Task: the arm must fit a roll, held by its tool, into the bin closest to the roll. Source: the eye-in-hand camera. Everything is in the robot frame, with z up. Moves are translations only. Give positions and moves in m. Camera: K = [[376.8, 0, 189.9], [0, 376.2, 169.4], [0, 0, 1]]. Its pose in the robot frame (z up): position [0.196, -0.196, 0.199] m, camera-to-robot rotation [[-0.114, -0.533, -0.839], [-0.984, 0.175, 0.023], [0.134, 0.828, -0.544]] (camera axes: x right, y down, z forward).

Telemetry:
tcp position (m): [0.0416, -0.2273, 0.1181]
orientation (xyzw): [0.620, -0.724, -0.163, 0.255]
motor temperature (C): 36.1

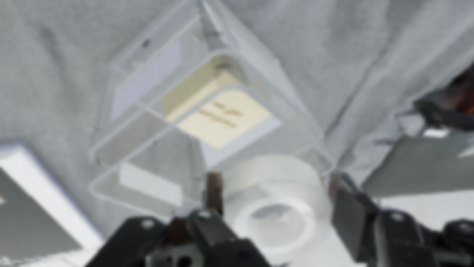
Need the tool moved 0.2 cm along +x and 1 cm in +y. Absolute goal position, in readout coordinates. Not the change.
[0.0436, -0.2173, 0.1181]
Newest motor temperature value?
36.1 C
